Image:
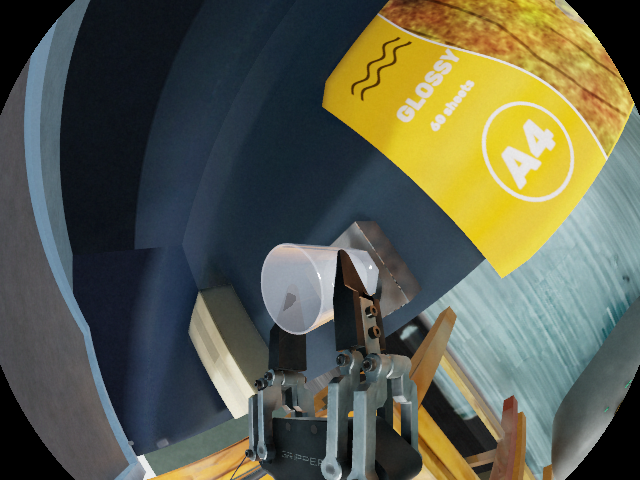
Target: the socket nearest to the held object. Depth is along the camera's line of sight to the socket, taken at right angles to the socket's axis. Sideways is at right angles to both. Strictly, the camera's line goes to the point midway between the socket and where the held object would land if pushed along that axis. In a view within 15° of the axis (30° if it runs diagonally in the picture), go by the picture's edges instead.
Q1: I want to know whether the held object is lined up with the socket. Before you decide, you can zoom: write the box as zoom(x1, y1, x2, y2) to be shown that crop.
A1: zoom(300, 200, 450, 350)
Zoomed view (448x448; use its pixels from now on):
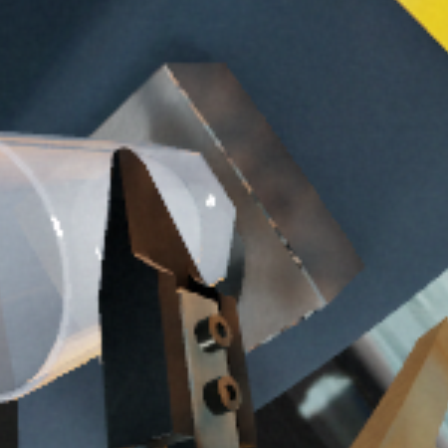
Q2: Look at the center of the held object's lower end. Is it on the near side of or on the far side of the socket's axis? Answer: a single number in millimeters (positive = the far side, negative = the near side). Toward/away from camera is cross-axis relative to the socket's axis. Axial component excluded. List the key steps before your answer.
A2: Leading end at (167, 223), socket at (167, 259)
Gap along the axis ≈ 3.5 mm
Pushed straight in, it lands at (173, 221)
Its miss has a component of 20.5 px to the near side
Scale that way ≈ 3.17 px/mm
Offset = 20.5 / 3.17 = 6.5 mm
Final answer: -6.5
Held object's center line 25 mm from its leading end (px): (109, 237)
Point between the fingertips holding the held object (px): (44, 202)
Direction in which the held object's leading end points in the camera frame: [0.65, -0.01, 0.76]
